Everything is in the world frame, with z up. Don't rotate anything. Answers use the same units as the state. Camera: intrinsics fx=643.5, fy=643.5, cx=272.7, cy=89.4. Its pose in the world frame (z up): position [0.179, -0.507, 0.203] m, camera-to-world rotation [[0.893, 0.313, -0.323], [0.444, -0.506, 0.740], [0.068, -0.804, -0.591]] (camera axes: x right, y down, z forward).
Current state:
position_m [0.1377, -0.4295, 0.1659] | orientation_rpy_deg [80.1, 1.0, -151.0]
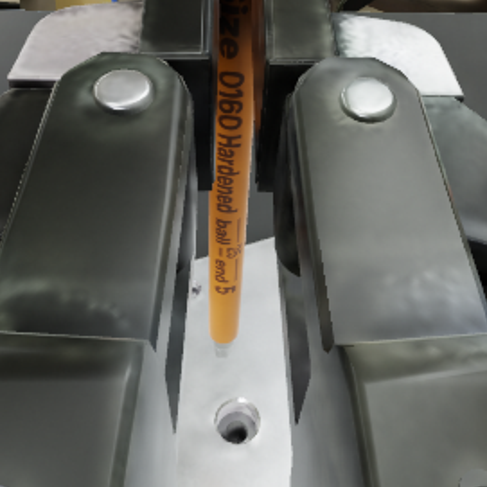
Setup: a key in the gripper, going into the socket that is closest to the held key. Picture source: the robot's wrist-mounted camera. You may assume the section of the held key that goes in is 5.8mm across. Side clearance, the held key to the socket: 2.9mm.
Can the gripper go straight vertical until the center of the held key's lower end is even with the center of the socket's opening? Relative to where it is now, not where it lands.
[0.0000, 0.0000, -0.0267]
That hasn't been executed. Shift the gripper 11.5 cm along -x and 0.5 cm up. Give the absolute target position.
[0.0227, -0.4295, 0.1709]
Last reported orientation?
[80.1, 1.0, -151.0]
